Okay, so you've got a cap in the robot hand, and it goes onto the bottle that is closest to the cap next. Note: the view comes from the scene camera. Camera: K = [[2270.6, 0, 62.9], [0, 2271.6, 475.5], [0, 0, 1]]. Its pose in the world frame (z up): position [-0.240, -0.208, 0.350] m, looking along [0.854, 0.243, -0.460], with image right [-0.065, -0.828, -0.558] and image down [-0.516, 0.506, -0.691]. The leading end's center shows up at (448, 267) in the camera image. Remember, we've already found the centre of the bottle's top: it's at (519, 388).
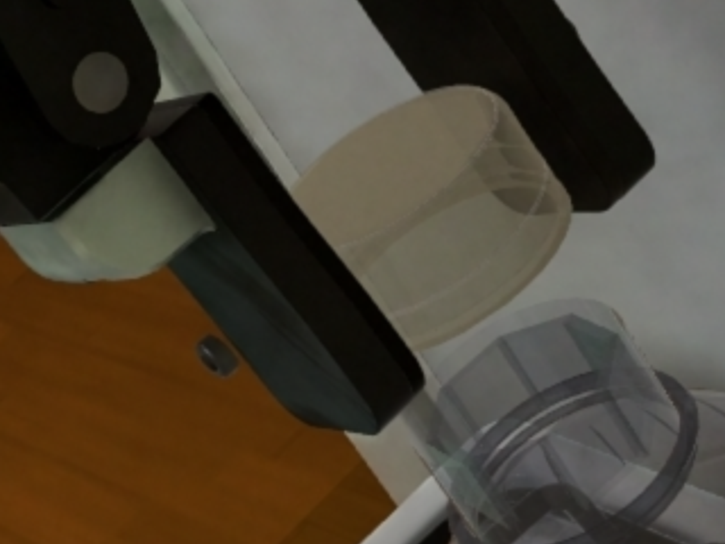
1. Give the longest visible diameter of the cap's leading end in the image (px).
277 px
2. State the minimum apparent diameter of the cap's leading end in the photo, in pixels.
122 px
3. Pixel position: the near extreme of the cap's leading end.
(484, 321)
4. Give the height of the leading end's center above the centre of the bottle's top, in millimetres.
13.8 mm
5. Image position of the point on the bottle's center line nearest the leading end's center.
(455, 290)
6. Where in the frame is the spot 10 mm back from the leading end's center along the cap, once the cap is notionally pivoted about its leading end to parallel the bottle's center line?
(400, 193)
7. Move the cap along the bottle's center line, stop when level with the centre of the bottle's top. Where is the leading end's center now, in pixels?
(512, 364)
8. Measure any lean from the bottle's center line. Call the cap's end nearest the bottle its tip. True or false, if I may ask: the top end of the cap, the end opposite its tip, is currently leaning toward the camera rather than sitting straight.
False
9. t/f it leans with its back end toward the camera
false
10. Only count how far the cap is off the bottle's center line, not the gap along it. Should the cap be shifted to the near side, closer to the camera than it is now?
Yes
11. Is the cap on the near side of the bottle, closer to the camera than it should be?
No
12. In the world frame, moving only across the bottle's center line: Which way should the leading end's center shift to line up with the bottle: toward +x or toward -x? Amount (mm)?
-x, 4.8 mm
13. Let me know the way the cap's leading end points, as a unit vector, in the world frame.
[-0.04, 0.00, -1.00]
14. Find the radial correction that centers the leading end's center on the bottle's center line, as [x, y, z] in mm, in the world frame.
[-4.8, 0.4, 0.0]
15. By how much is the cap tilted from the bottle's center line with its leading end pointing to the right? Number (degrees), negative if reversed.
+0.1
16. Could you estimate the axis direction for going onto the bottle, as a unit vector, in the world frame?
[0.00, 0.00, -1.00]
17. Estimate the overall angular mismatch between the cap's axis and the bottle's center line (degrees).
2.3 degrees
